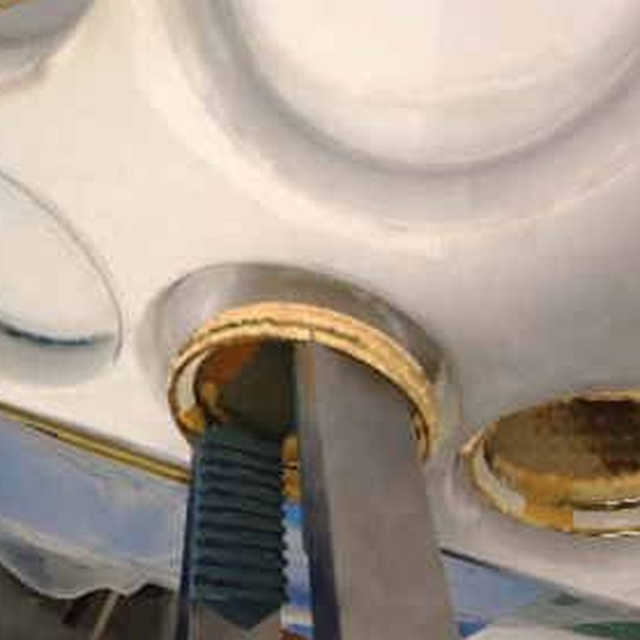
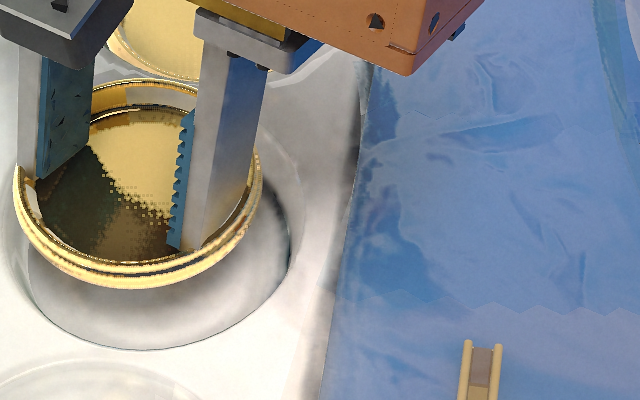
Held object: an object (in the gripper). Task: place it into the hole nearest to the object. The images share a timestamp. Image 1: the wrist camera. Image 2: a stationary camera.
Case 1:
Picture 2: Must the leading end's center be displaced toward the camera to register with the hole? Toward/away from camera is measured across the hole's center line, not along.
Yes

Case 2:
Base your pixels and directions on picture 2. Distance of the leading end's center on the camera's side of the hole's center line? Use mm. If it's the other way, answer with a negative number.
-5

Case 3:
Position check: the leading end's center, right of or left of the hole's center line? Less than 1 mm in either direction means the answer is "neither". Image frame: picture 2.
Left

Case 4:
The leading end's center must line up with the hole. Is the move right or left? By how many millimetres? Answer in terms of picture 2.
Right, 2 mm
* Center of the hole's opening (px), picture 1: x=288, y=391
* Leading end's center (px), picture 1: x=302, y=398
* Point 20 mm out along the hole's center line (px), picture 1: x=268, y=454
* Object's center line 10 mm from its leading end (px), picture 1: x=294, y=430
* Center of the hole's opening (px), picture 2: x=151, y=213
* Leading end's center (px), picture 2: x=139, y=192
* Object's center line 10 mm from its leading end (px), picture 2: x=136, y=169
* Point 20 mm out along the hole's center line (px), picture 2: x=146, y=169
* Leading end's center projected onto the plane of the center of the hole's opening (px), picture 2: x=140, y=200
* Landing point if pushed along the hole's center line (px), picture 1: x=305, y=387

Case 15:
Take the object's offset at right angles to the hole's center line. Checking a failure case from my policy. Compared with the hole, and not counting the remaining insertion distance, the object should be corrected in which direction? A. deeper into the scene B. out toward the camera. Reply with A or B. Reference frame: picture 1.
A
